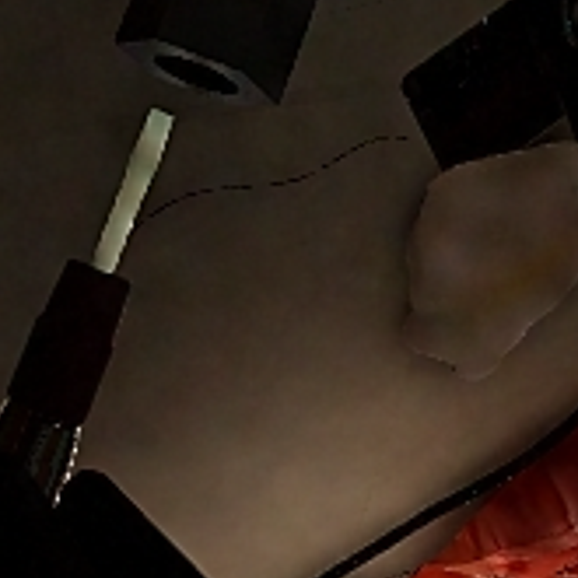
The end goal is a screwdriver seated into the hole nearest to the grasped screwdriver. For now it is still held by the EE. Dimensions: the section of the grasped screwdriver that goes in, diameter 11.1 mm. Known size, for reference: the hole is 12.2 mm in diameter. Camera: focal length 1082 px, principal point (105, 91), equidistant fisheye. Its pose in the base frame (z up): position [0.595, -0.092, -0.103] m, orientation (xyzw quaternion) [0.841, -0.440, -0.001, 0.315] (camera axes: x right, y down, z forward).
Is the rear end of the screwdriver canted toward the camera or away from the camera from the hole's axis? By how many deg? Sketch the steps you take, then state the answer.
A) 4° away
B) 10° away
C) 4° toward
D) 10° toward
If it were straight, the screwdriver would be seen about 79° from end-on
It's seen about 83° from end-on
Its rear end leans 83 - 79 = 4° away from the camera, so its leading end points toward the camera
Answer: A
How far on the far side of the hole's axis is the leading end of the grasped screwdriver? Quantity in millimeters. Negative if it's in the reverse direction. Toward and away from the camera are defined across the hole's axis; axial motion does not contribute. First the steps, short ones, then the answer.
Leading end at (163, 112), hole at (195, 74)
Gap along the axis ≈ 6.0 mm
Pushed straight in, it lands at (179, 71)
Its miss has a component of 3.1 px away from the camera
Scale that way ≈ 1.75 px/mm
Offset = 3.1 / 1.75 = 1.8 mm
Answer: 1.8
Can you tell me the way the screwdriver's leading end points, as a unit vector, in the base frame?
[0.88, 0.05, -0.48]
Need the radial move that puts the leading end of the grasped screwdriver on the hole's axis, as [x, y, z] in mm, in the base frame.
[1.4, -0.6, 2.3]
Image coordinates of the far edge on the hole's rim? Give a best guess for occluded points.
(191, 84)
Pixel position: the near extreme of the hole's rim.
(199, 64)
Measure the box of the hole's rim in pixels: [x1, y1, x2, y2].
[152, 54, 239, 93]
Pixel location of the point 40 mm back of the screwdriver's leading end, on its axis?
(50, 396)
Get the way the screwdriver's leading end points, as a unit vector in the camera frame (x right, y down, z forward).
[0.37, -0.92, 0.12]
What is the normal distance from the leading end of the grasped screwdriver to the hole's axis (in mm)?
2.7 mm
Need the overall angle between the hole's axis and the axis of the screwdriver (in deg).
4°
